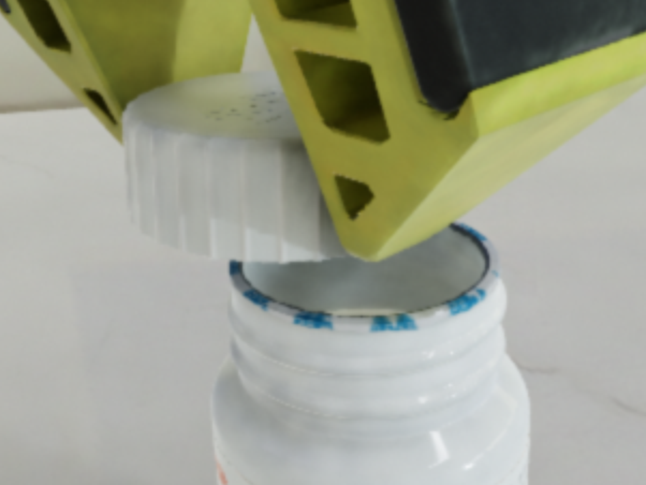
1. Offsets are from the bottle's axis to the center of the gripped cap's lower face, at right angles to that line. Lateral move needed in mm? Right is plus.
11.1 mm

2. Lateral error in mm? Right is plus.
-11.1 mm

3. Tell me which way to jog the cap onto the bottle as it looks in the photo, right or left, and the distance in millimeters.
Right, 11.1 millimeters

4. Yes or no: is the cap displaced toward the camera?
No

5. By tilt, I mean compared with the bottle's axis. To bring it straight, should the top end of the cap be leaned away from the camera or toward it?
Lean it 2.6 degrees toward the camera.

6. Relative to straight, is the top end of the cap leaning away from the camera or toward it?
It leans 2.6 degrees away from the camera.

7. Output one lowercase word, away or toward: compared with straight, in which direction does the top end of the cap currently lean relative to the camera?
away

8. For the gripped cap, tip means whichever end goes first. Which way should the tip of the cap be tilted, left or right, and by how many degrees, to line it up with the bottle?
Right, 2.1 degrees

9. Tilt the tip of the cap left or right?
Right
